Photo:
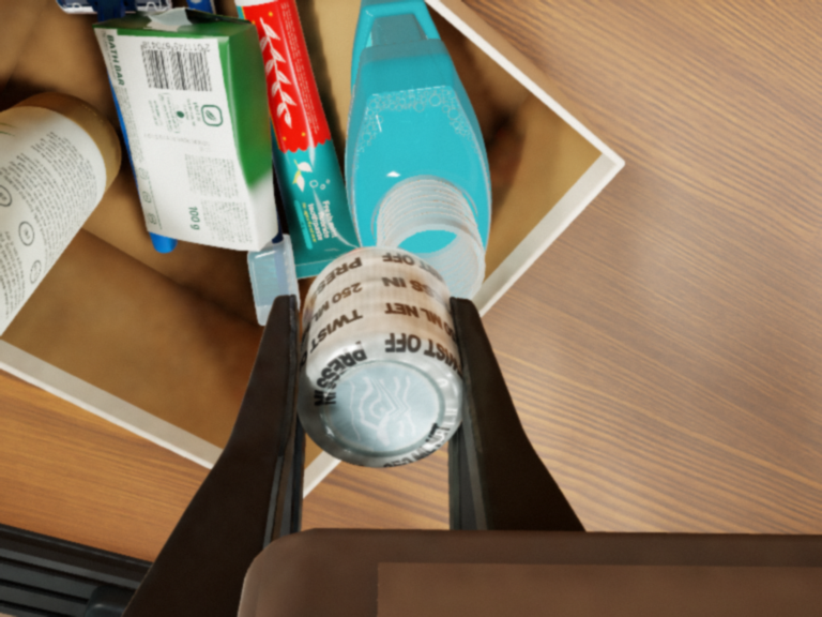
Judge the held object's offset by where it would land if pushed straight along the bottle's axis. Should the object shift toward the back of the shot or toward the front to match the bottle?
Toward the front
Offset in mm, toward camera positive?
-5.5 mm
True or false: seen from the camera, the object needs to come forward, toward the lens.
True
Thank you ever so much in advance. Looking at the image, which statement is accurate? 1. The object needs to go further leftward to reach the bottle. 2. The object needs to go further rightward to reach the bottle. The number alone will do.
2
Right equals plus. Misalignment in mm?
-12.9 mm
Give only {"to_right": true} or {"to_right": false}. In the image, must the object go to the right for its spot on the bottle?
{"to_right": true}
